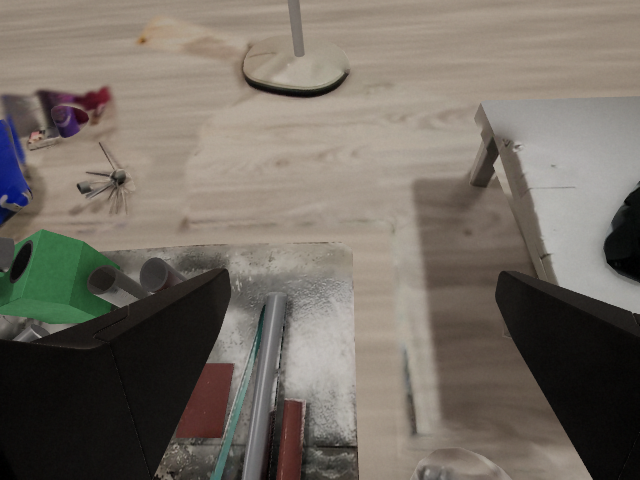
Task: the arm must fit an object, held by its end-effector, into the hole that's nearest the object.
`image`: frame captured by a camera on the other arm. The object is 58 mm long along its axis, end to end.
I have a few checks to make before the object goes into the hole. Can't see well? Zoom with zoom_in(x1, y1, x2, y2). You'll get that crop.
zoom_in(0, 200, 100, 300)
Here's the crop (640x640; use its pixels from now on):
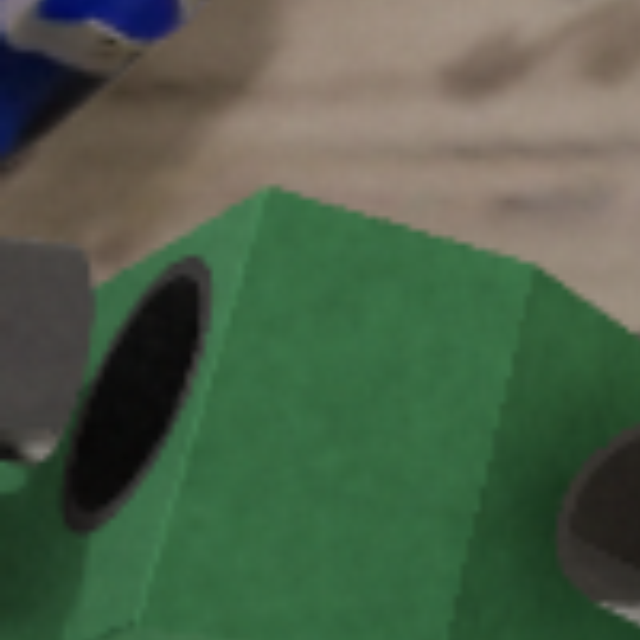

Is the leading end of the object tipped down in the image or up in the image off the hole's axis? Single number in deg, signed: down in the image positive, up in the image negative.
-11

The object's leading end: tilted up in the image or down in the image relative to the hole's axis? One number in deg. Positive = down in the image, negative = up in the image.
-11

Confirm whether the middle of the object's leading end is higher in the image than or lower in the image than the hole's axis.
Higher

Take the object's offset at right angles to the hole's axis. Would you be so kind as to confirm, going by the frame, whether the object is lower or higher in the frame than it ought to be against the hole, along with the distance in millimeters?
Higher, 3.0 mm
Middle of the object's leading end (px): (55, 353)
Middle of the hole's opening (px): (136, 392)
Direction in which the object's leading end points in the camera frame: [0.55, 0.13, 0.82]
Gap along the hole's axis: 11.4 mm
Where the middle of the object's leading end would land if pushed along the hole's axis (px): (144, 373)
